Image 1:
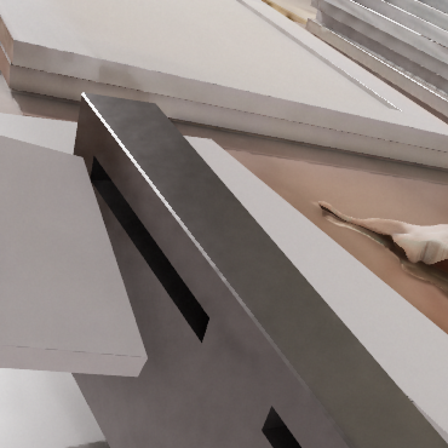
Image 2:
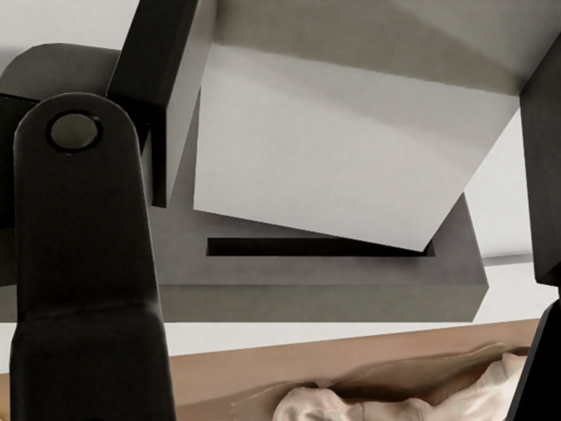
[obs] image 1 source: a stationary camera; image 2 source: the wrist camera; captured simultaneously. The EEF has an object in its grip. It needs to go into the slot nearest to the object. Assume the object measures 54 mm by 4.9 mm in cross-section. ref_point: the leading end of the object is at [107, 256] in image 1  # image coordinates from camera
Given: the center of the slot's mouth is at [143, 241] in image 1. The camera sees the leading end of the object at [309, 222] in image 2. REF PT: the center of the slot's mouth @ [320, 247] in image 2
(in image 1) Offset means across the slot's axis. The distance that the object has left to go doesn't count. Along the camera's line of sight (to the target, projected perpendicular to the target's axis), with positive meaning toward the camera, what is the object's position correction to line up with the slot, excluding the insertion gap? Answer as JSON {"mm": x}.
{"mm": -2}
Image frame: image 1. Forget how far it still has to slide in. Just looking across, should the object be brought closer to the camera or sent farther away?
farther away
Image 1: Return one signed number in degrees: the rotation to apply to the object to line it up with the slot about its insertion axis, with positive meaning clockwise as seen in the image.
-8
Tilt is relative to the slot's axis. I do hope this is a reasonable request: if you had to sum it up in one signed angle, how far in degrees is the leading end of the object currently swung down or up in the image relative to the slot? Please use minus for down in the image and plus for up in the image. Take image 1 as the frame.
-10°
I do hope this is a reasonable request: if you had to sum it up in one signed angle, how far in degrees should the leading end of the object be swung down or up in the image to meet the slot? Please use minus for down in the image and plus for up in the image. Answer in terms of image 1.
+10°
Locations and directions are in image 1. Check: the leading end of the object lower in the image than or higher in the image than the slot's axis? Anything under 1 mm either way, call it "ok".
lower
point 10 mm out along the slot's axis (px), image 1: [89, 240]
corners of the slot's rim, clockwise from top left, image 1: [93, 155], [209, 318], [201, 343], [90, 179]
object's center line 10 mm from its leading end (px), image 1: [49, 246]
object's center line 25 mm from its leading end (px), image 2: [332, 158]
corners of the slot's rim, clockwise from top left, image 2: [207, 237], [431, 238], [435, 256], [205, 256]
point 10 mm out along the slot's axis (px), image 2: [324, 220]
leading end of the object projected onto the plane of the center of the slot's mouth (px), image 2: [307, 242]
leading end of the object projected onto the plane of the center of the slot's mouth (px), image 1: [147, 256]
